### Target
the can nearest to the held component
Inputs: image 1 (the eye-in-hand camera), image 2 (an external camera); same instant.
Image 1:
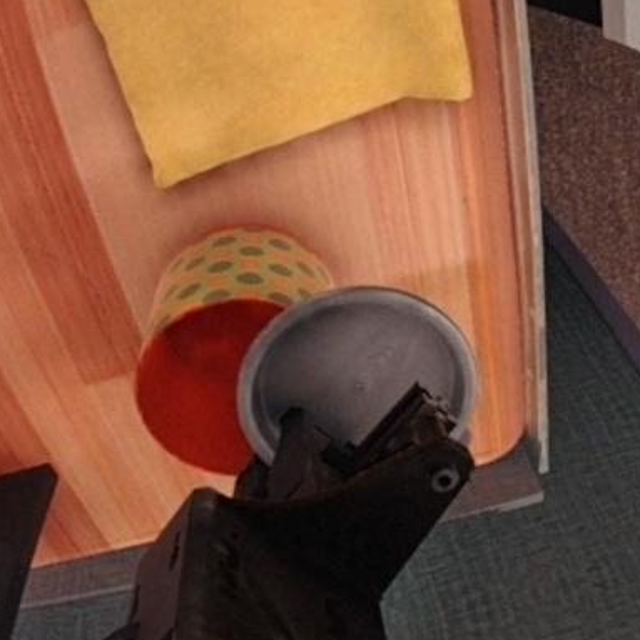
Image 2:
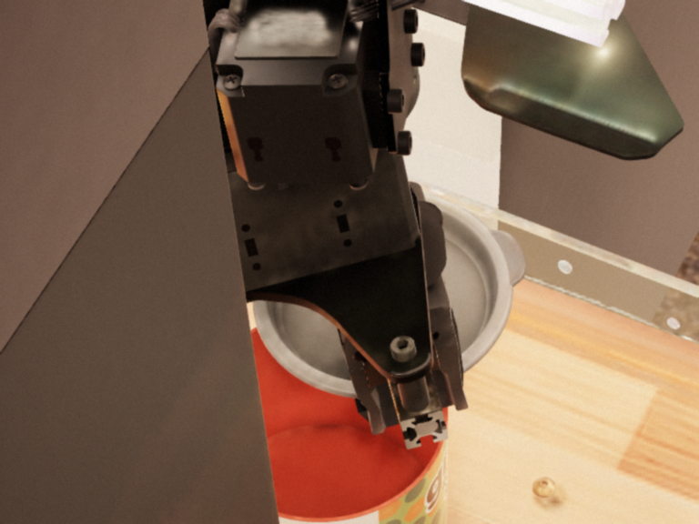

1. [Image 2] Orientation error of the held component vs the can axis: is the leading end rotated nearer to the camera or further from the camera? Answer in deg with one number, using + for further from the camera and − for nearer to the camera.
-1.9
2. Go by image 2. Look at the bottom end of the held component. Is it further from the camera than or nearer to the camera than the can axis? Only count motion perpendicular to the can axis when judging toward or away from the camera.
further
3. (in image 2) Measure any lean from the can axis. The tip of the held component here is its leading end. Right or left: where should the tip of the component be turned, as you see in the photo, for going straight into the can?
left
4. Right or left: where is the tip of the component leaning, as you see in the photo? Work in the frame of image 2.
right
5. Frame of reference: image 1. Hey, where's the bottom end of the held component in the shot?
(357, 387)
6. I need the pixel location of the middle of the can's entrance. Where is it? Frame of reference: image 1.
(243, 396)
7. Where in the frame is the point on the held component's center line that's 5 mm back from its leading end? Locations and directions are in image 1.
(358, 397)
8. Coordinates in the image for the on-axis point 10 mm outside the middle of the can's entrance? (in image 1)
(242, 418)
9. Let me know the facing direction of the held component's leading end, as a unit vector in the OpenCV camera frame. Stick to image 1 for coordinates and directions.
[-0.21, -0.59, 0.78]
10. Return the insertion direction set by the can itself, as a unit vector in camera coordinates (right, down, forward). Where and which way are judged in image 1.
[-0.22, -0.64, 0.74]
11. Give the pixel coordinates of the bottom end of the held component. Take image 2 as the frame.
(383, 305)
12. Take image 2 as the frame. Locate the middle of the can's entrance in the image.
(321, 413)
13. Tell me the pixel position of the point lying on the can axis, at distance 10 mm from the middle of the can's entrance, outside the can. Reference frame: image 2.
(320, 390)
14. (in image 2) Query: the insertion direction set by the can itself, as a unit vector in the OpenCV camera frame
[0.02, 0.60, 0.80]
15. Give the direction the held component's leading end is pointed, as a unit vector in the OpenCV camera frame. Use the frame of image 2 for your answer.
[0.08, 0.62, 0.78]
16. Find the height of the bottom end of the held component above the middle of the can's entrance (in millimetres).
6.4
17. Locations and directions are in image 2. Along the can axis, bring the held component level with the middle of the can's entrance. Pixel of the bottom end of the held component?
(384, 319)
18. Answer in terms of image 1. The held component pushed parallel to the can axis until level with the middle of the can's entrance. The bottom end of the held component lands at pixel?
(354, 374)
